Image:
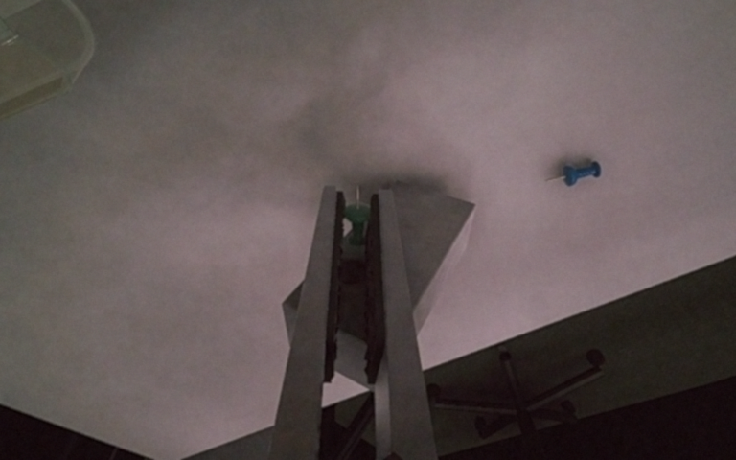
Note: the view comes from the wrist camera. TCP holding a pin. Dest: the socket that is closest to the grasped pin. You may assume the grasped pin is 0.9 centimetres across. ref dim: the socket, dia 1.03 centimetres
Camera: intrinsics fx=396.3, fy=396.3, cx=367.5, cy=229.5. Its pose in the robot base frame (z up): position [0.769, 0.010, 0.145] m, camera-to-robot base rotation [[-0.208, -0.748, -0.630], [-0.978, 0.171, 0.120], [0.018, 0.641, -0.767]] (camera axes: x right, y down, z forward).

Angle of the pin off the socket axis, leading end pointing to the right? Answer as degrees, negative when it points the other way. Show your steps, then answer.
Leading end at (357, 240)
20 mm back along its center line: (357, 189)
If it were straight, that would be at (357, 190)
The difference has a component of 0.1 px to the left
At about 3.29 px/mm, that's 0.1 / 3.29 = 0.0 mm
Its rear end leans asin(0.0 / 20) = 0° that way
=> 0
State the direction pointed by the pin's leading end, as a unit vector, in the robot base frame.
[-0.97, 0.22, 0.02]
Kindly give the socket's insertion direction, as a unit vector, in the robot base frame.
[-0.97, 0.23, 0.00]
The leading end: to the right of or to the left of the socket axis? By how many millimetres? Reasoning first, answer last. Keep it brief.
Leading end at (357, 240), socket at (351, 270)
Gap along the axis ≈ 4.7 mm
Pushed straight in, it lands at (357, 250)
Its miss has a component of 6.7 px to the right
Scale that way ≈ 3.0 px/mm
Offset = 6.7 / 3.0 = 2.2 mm
=> right, 2.2 mm
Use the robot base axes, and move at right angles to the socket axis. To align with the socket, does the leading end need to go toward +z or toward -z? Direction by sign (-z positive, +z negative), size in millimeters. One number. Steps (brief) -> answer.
Move to the right ≈ -2.2 mm, along [-0.23, -0.97, -0.01]
Move away from the viewer ≈ -9.4 mm, along [0.00, 0.01, -1.00]
z: -2.2 × -0.01 + -9.4 × -1.0 = 9.4 mm
=> -9.4
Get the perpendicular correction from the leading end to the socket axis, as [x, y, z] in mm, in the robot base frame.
[0.5, 2.1, 9.5]
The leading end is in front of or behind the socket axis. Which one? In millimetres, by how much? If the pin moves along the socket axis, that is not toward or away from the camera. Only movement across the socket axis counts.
behind, 9.4 mm
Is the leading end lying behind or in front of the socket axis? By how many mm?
behind, 9.4 mm
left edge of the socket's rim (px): (335, 270)
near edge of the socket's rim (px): (351, 282)
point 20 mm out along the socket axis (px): (350, 222)
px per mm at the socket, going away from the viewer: 2.2
